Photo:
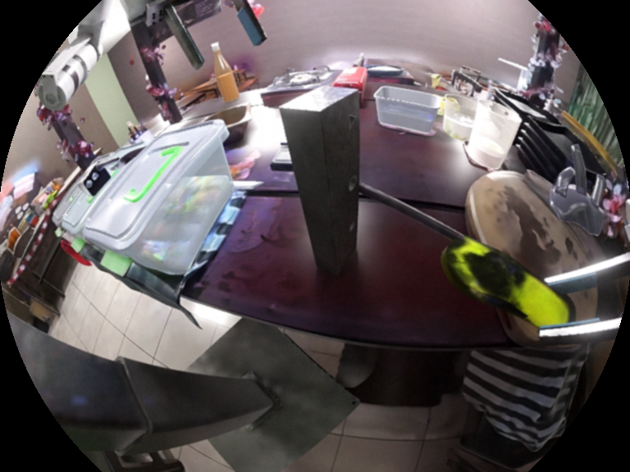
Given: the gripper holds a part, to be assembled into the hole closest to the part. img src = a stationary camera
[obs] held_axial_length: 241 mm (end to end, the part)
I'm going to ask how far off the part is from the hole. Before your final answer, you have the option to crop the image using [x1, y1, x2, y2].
[320, 150, 420, 250]
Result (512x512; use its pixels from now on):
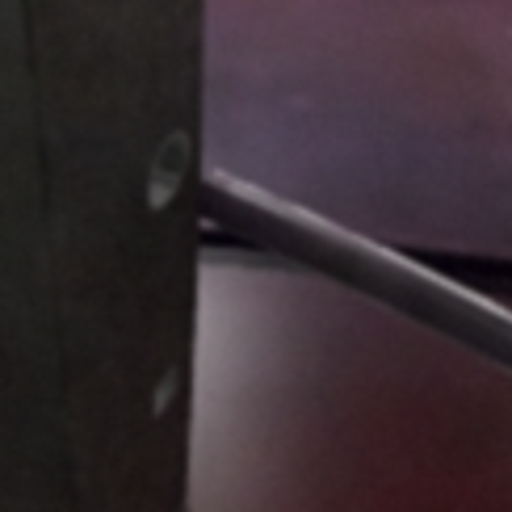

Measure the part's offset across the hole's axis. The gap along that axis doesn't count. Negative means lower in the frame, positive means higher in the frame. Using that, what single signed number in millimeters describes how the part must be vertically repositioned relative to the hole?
+1.4 mm

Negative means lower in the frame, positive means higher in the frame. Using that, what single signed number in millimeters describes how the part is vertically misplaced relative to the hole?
-1.4 mm

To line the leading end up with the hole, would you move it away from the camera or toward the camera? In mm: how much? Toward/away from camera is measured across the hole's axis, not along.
Toward, 1.5 mm

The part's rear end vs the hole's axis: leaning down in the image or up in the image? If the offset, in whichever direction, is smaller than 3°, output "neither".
Down

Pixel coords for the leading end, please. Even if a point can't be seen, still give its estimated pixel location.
(205, 193)

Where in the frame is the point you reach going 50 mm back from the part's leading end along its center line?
(488, 325)

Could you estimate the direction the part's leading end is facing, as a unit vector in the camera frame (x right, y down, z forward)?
[-0.81, -0.45, 0.37]

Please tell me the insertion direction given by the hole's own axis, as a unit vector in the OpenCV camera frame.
[-0.82, -0.40, 0.42]

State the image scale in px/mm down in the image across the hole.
6.1

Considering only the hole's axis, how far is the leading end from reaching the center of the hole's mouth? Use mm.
6.7 mm

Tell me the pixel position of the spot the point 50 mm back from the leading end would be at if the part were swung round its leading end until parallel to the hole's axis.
(496, 305)

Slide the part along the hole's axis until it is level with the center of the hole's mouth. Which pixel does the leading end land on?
(168, 180)
